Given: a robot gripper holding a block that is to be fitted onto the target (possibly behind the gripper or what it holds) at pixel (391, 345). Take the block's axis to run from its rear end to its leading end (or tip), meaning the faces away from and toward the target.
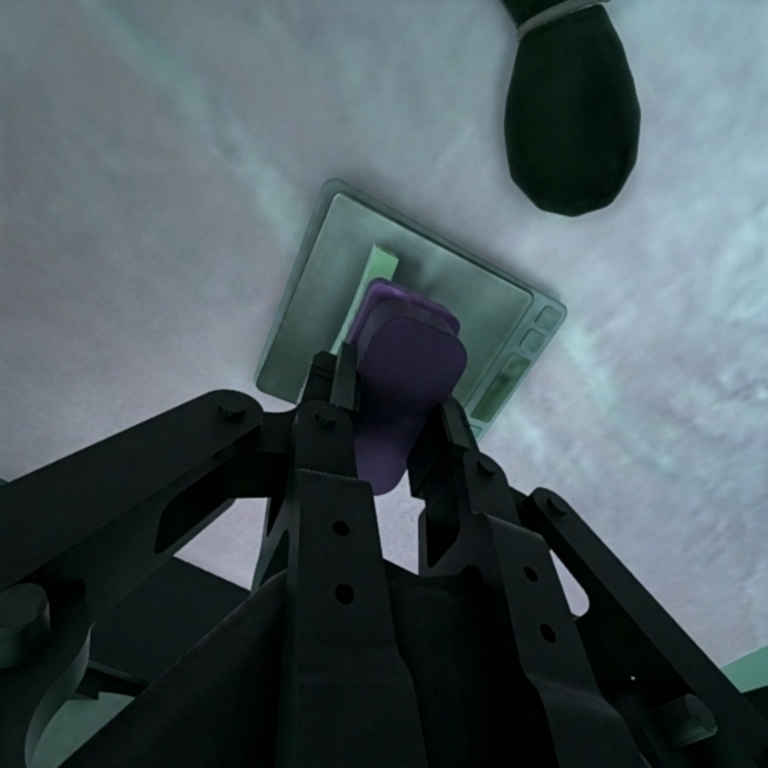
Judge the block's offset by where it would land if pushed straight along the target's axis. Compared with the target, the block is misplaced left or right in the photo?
Left
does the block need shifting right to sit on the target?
yes
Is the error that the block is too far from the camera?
No
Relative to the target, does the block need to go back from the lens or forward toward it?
Back from the lens, 5 mm.
